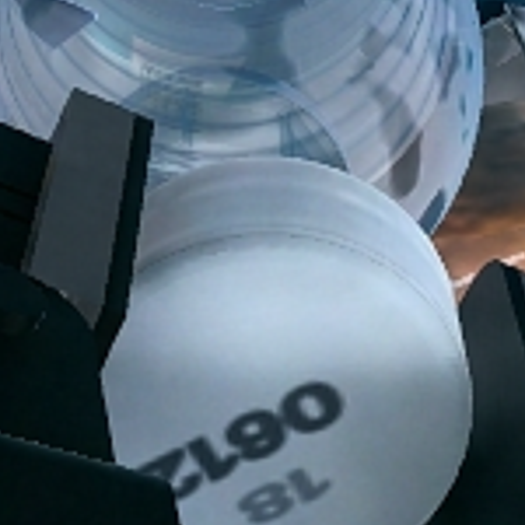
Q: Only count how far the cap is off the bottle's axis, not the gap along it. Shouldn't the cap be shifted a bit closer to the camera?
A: No
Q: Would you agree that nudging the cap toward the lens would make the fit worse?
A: Yes
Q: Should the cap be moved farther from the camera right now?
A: Yes
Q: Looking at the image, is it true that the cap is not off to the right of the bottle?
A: No
